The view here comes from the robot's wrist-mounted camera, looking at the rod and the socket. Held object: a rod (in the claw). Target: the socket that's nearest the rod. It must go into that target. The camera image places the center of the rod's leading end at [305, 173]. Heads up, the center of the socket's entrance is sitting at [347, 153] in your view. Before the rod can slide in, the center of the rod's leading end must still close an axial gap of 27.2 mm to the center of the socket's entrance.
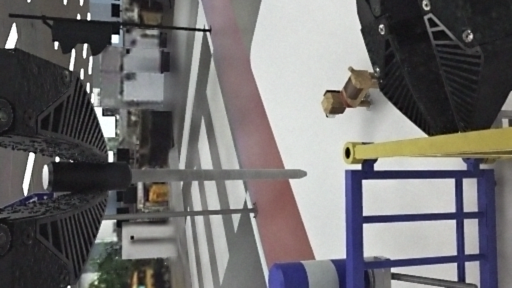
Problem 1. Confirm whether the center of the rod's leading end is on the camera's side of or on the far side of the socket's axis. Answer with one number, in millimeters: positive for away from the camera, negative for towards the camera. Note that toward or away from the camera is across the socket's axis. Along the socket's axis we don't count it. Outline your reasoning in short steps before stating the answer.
Leading end at [305, 173], socket at [347, 153]
Gap along the axis ≈ 27.2 mm
Pushed straight in, it lands at [346, 173]
Its miss has a component of 1.8 px away from the camera
Scale that way ≈ 0.78 px/mm
Offset = 1.8 / 0.78 = 2.3 mm
Answer: 2.3
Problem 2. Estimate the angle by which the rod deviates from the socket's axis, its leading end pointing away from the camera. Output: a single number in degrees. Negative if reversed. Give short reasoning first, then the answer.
If it were straight, the rod would be seen about 67° from end-on
It's seen about 47° from end-on
Its back end leans 67 - 47 = 20° towards the camera, so its leading end points away from the camera
Answer: 20
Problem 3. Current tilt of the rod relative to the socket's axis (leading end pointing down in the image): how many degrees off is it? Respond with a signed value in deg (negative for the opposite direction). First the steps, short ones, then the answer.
Leading end at [305, 173]
50 mm back along its center line: [236, 174]
If it were straight, that would be at [223, 174]
The difference has a component of 0.5 px up in the image
At about 1.82 px/mm, that's 0.5 / 1.82 = 0.3 mm
Its back end leans asin(0.3 / 50) = 0° that way
Answer: 0
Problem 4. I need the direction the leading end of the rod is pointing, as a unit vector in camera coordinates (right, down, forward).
[0.80, 0.03, 0.60]
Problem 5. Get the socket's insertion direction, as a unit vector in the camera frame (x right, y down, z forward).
[0.96, 0.01, 0.29]
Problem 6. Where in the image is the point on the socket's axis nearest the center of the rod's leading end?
[306, 152]
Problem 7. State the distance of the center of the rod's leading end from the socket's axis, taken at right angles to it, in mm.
12.8
